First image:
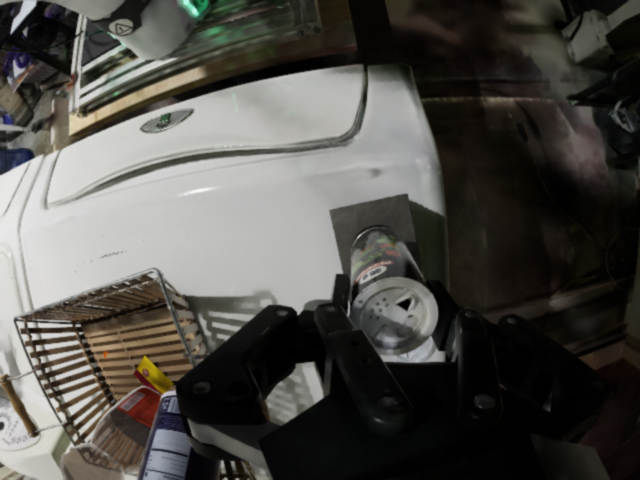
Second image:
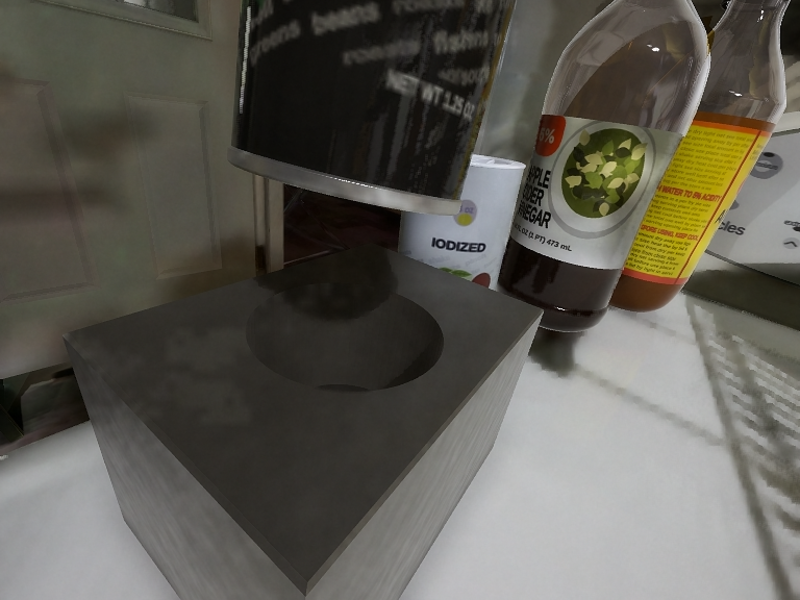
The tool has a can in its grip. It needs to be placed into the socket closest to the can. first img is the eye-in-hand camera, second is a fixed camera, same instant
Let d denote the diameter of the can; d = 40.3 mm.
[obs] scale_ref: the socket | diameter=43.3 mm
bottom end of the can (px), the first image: [379, 254]
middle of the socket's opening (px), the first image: [377, 251]
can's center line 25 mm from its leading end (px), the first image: [382, 266]
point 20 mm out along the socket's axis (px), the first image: [379, 256]
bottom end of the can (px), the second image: [349, 187]
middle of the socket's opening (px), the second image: [349, 325]
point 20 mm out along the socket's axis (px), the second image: [357, 241]
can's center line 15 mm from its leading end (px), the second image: [366, 95]
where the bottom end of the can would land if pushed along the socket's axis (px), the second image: [338, 330]
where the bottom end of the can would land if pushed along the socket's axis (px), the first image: [377, 247]

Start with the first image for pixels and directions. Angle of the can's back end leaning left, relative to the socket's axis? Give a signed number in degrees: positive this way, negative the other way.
-2

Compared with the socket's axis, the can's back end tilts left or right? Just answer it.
right

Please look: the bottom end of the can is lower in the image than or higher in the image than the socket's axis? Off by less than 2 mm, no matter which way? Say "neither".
higher

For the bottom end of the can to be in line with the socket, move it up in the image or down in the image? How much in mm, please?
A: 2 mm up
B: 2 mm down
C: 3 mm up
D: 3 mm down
D

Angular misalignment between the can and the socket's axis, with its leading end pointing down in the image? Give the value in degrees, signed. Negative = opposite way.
-9
